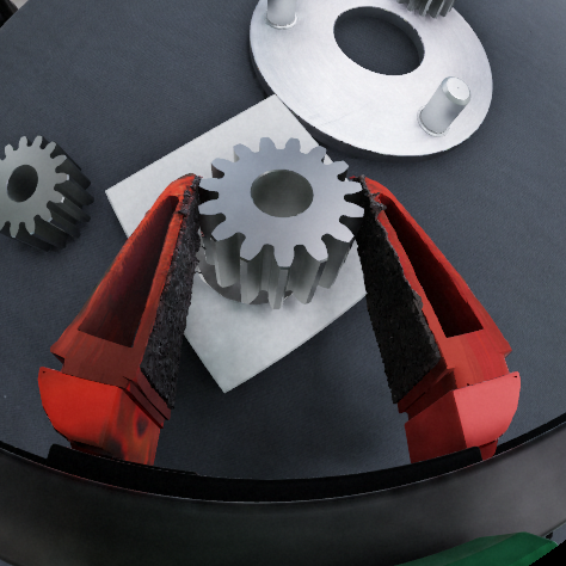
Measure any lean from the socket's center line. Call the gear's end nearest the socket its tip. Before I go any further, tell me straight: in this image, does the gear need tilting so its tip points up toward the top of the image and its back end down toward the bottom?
Yes
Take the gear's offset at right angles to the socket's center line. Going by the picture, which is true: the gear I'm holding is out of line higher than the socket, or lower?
lower
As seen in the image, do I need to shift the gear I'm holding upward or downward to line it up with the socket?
upward
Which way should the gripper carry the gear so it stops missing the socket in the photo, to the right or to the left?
It should carry it to the left.
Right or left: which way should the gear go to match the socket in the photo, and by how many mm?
Left, 6 mm
